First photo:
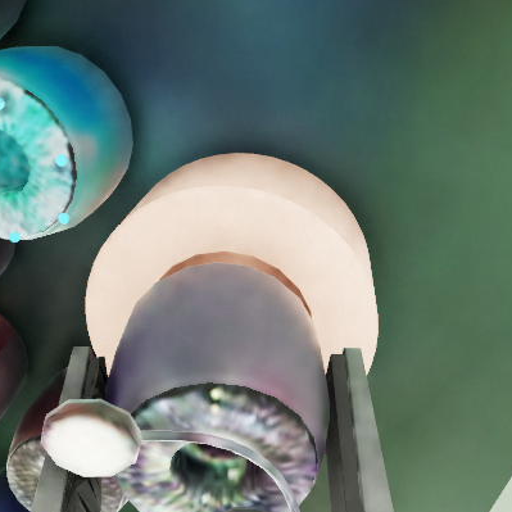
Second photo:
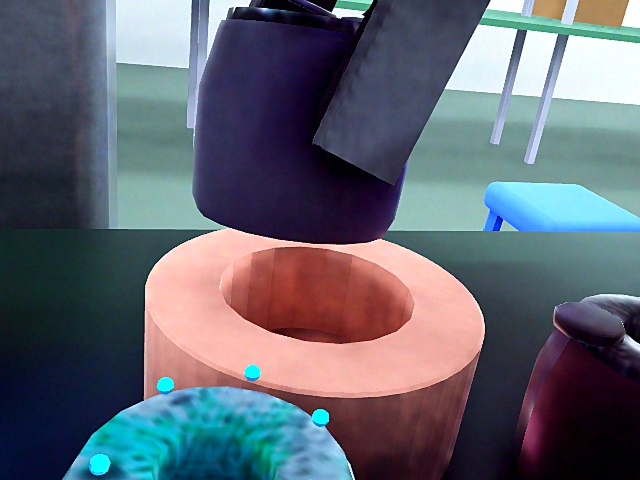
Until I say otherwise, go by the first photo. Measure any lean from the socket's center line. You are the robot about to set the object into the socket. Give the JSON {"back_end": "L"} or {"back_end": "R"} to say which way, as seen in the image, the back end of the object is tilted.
{"back_end": "R"}

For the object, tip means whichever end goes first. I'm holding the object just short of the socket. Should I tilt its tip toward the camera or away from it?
Away from the camera.

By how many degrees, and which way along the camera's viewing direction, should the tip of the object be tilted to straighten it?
3° away from the camera

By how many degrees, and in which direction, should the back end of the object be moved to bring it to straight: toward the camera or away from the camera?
3°, toward the camera

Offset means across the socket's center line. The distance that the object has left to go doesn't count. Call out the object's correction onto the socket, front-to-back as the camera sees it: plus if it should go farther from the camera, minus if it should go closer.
+9.5 mm

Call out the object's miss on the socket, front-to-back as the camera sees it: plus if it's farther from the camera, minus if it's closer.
-9.5 mm
